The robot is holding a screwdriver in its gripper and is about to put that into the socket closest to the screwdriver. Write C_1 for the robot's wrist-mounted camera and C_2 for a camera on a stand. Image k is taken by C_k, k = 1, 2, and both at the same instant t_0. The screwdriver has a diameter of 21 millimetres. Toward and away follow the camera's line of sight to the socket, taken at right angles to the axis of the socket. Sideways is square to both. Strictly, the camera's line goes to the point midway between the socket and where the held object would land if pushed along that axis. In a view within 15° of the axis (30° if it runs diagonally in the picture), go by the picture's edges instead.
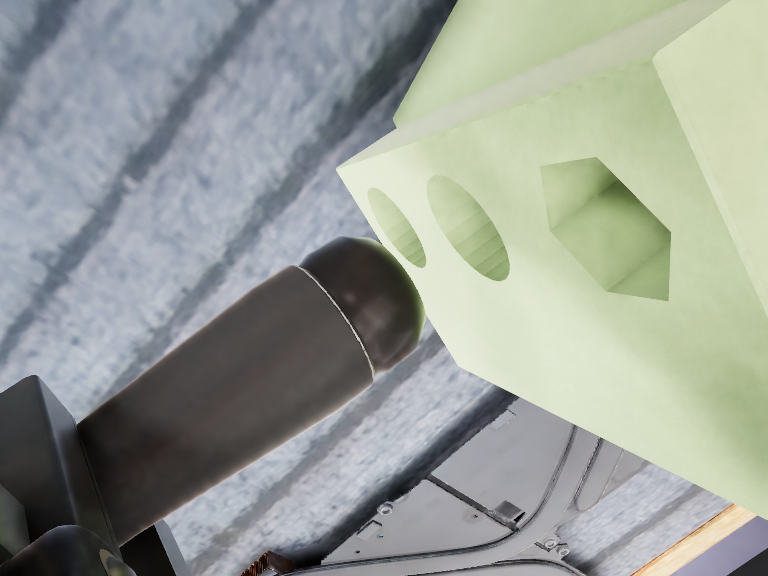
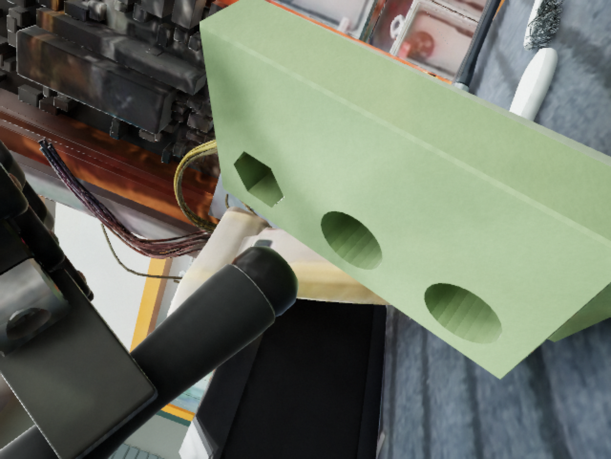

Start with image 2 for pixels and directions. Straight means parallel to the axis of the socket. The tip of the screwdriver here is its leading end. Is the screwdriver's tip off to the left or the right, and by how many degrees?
The right, 5°
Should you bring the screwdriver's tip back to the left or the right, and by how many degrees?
The left, 5°
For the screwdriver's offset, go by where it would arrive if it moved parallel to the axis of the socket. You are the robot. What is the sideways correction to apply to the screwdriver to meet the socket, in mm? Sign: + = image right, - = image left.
+9.4 mm
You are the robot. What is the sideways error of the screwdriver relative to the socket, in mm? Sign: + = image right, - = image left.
-9.4 mm
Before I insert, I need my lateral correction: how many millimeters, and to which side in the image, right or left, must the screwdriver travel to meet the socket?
9.4 mm, right
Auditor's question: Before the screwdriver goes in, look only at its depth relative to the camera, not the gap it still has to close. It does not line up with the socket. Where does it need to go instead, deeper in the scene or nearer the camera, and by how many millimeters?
Nearer the camera, 6.5 mm
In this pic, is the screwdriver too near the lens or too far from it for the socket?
Too far
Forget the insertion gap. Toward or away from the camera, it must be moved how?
Toward the camera
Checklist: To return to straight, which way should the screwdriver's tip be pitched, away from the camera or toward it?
The tip should be pitched 4° away from the camera.
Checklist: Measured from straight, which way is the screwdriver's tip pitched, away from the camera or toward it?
The tip is pitched 4° toward the camera.
